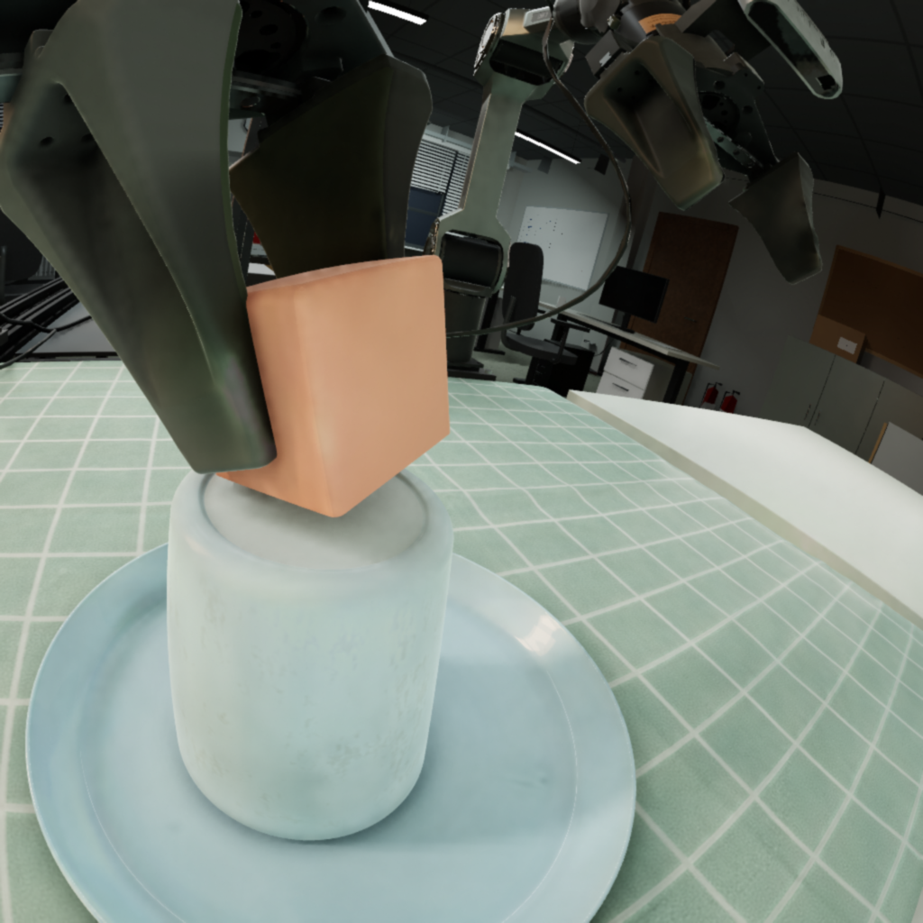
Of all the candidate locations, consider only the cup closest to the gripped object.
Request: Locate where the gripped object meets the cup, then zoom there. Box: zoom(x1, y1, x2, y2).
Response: zoom(90, 250, 570, 730)
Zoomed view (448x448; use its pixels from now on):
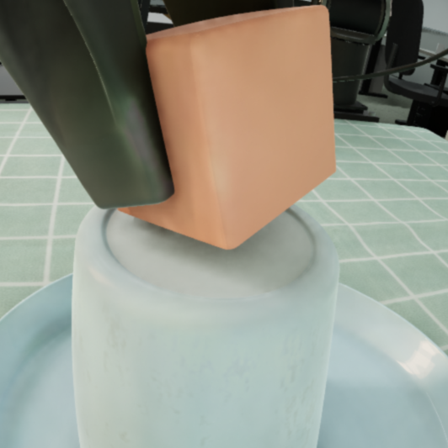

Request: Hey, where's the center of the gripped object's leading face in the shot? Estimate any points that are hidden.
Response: [226, 188]

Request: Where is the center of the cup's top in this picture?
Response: [209, 231]

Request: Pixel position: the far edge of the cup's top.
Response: [217, 177]

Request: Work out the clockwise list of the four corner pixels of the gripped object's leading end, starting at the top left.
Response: [111, 208], [224, 150], [344, 168], [231, 251]

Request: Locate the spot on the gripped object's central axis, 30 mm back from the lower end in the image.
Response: [204, 41]

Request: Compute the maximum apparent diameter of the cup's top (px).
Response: 262 px

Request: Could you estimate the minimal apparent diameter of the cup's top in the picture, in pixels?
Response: 145 px

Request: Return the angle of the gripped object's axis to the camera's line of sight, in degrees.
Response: 67.1°

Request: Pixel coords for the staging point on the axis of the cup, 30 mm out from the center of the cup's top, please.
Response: [229, 90]

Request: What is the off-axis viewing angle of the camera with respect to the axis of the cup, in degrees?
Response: 59.0°

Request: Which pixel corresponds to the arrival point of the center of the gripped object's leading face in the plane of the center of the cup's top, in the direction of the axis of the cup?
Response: [221, 226]

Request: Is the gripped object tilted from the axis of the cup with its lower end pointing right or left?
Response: Right

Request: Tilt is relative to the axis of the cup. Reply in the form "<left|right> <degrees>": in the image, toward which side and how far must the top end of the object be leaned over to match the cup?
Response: right 16.9

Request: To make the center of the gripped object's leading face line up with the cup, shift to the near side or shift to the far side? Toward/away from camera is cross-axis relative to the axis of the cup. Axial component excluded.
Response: Near side

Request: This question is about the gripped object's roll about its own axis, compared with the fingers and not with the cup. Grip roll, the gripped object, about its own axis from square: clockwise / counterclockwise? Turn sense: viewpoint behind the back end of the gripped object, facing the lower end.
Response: Clockwise

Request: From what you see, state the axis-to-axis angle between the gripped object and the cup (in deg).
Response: 17.0°
